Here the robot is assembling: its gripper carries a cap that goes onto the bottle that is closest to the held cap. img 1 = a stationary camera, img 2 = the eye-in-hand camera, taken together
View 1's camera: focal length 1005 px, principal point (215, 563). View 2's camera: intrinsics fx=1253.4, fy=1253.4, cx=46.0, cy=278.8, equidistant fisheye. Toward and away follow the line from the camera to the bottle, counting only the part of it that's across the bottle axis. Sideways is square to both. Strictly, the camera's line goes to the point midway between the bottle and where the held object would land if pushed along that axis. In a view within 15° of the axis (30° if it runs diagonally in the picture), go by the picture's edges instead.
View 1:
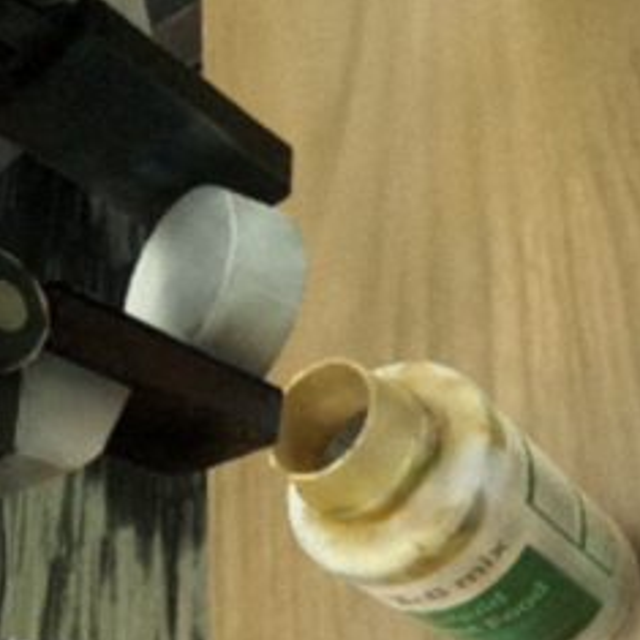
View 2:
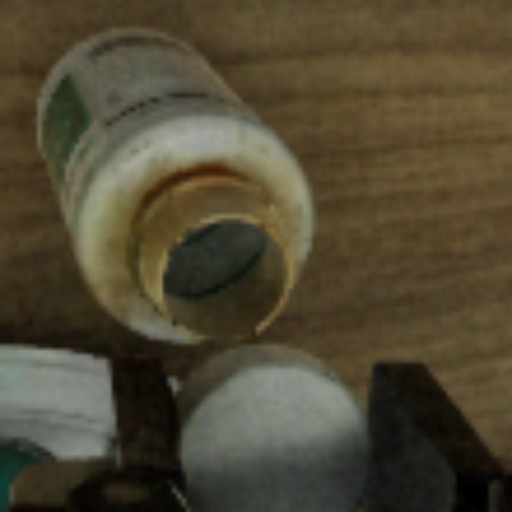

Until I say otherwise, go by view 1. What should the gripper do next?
Swing the cap's tail end 13° up in the image and 8° towards the camera, pivoting on its leading end. Shift the cap 5.8 mm down in the image and 8.9 mm away from the camera. Then push it straight on.
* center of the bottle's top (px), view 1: (317, 417)
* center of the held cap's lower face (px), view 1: (243, 312)
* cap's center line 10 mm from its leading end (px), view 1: (182, 286)
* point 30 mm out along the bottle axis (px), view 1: (197, 329)
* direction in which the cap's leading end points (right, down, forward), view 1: [0.82, 0.21, 0.53]
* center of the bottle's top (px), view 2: (225, 280)
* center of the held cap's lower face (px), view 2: (259, 442)
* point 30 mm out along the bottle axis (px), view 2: (276, 367)
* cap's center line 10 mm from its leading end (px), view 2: (274, 463)
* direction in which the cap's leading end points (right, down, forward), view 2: [-0.03, -0.15, 0.99]
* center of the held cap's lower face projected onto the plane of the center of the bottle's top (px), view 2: (209, 341)
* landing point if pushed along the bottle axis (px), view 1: (370, 412)
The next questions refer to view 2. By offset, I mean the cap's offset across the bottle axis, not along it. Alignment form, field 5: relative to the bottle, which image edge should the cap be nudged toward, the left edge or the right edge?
Right edge
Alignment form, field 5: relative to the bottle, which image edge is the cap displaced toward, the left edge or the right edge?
Left edge
